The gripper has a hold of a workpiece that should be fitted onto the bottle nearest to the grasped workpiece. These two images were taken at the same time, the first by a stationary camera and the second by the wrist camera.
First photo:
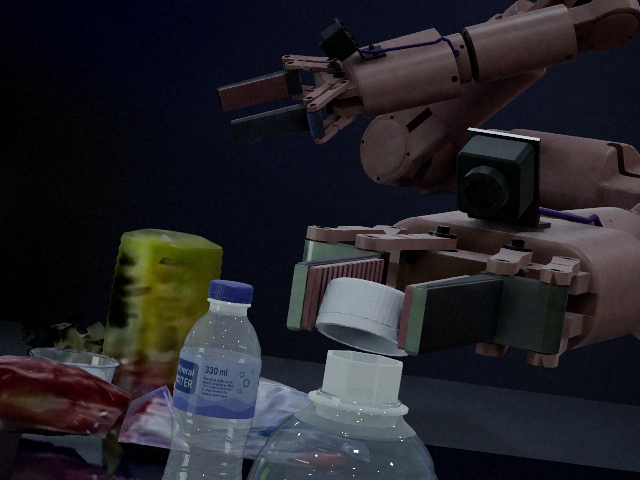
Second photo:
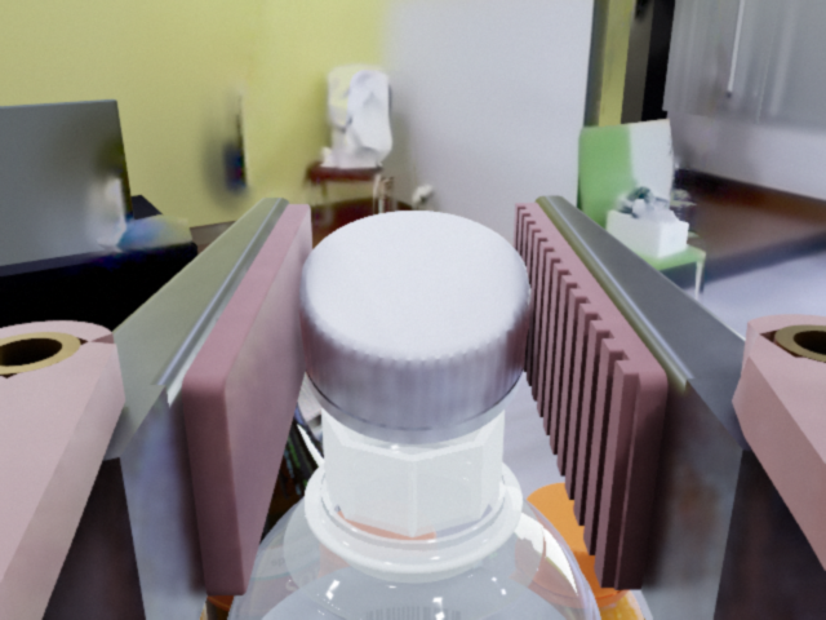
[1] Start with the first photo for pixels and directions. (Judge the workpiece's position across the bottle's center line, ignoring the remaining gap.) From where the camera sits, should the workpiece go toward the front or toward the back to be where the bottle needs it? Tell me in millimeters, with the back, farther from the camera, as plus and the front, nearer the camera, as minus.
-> +3.9 mm
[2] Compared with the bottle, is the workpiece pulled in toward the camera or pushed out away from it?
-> Pulled in
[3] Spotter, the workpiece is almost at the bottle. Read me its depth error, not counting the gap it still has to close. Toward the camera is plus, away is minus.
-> +3.9 mm
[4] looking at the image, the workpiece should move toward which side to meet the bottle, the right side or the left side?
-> the right side
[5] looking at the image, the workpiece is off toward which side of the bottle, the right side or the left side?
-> the left side
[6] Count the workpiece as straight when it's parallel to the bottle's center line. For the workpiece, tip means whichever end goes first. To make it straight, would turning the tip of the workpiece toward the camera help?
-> No
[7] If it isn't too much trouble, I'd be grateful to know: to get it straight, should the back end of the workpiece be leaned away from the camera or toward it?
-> Toward
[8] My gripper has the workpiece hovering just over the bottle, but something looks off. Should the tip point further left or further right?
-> Further right.
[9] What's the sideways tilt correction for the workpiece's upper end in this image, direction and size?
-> Left, 7°
